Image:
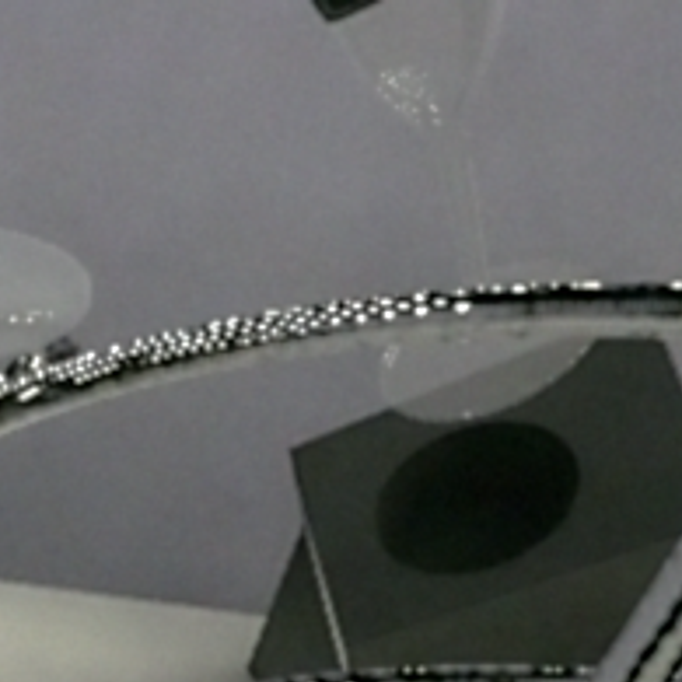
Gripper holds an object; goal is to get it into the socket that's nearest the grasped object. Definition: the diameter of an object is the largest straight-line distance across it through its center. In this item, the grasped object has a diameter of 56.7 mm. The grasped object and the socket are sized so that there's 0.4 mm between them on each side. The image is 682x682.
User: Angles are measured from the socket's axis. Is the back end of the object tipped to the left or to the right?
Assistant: left

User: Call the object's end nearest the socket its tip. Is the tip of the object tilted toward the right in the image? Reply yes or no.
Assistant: yes

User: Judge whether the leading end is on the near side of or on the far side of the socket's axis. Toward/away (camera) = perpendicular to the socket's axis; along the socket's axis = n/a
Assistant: far side

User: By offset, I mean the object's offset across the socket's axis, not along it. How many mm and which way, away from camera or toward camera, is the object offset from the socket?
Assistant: 11 mm away from the camera.

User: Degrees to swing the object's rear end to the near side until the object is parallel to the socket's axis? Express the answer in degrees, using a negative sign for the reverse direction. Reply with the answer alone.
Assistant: +5

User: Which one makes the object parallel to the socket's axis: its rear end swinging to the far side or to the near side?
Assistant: near side
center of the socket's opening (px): (473, 497)
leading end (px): (487, 342)
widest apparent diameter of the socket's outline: 214 px
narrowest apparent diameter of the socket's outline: 141 px
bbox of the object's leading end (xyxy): [380, 263, 603, 422]
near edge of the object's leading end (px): (489, 414)
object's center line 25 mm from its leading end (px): (474, 276)
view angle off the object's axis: 47°
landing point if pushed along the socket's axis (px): (491, 463)
